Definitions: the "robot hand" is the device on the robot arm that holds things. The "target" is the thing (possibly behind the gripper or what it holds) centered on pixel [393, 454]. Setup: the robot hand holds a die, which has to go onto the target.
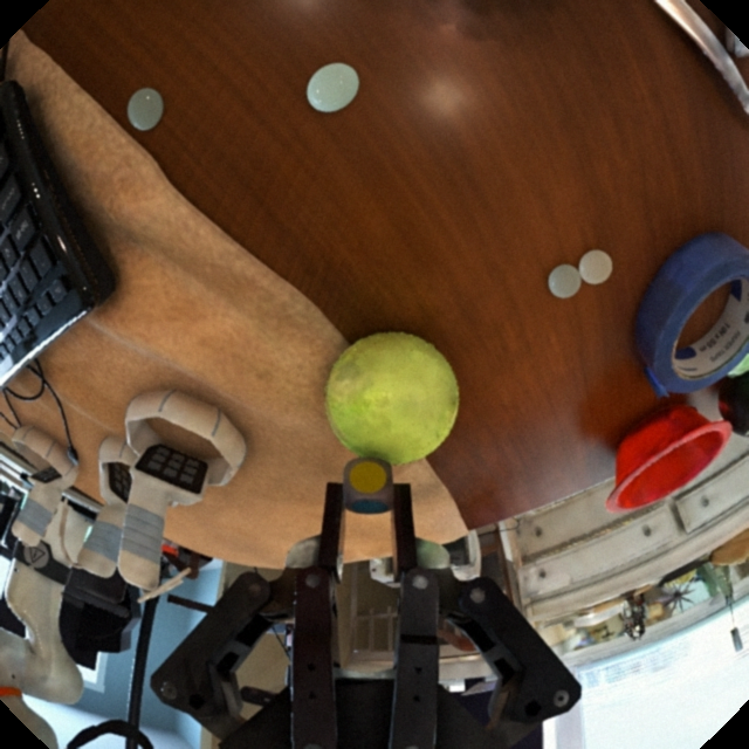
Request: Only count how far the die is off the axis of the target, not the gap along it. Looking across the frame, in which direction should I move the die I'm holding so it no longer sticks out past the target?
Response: To the right.
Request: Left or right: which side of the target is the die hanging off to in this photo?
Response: left
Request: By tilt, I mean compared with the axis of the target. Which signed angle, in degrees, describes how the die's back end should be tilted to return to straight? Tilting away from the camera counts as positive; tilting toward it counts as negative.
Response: -3°
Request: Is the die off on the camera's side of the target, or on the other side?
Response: the other side
